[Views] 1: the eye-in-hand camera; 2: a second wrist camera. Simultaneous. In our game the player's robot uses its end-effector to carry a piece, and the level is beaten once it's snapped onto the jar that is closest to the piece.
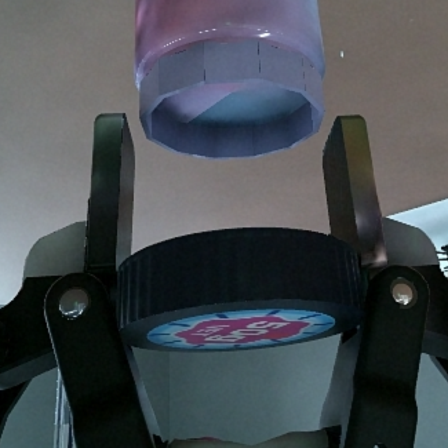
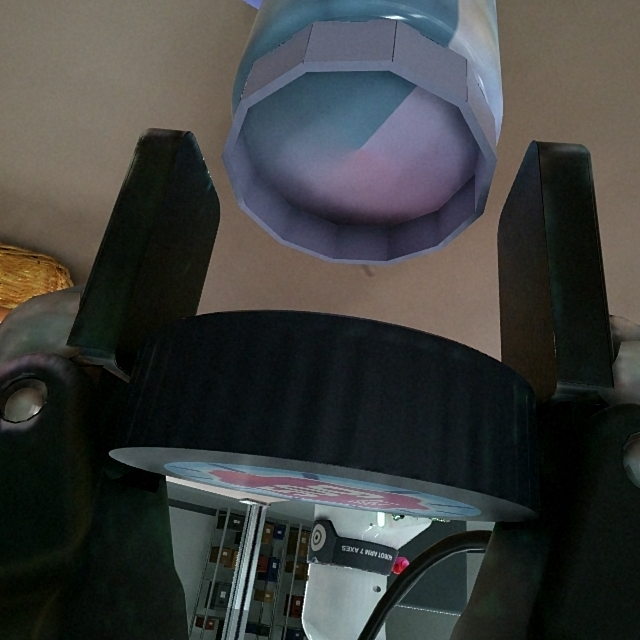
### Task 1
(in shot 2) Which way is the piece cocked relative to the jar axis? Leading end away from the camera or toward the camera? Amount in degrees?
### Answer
5.5° toward
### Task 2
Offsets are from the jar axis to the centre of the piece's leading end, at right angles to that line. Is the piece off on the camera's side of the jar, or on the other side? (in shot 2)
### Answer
the other side
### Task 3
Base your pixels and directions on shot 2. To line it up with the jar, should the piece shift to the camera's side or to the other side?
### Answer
the camera's side
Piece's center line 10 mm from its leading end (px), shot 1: [241, 314]
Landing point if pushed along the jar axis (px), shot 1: [231, 120]
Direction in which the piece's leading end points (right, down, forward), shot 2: [0.14, -0.90, 0.40]
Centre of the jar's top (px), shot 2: [355, 185]
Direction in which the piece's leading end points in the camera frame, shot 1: [-0.08, -0.89, 0.45]
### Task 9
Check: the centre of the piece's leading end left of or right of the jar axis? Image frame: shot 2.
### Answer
Right
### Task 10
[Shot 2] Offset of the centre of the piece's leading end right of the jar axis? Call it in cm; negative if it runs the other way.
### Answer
0.1
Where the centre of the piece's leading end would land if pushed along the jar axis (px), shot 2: [358, 197]
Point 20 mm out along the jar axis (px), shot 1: [236, 202]
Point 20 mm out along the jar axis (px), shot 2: [341, 282]
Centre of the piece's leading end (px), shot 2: [332, 390]
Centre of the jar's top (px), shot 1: [232, 125]
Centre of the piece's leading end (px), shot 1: [239, 268]
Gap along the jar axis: 3.6 cm
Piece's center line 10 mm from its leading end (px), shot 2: [322, 464]
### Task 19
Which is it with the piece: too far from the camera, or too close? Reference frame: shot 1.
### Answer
Too close to the camera, 3 mm.
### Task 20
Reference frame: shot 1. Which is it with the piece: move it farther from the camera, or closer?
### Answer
Move it farther from the camera, 3 mm.
